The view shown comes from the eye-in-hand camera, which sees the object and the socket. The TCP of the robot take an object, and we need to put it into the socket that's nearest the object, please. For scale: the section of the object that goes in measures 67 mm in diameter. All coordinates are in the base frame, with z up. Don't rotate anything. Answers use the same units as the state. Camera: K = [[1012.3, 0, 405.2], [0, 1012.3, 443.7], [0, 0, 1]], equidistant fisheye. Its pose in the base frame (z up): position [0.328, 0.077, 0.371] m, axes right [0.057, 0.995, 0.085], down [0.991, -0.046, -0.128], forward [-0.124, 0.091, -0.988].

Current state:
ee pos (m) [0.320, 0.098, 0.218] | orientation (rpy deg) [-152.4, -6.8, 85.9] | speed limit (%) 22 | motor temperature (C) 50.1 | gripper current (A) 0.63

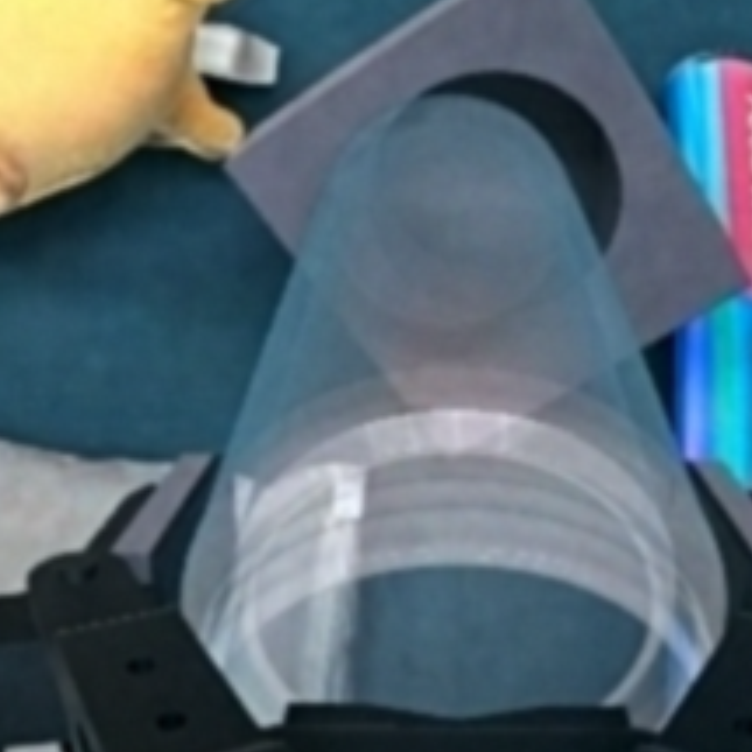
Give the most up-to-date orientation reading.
[-152.4, -6.8, 85.9]

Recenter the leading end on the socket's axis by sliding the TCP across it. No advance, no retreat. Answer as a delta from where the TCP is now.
[-0.002, 0.013, 0.004]

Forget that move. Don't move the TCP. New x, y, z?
[0.320, 0.098, 0.218]
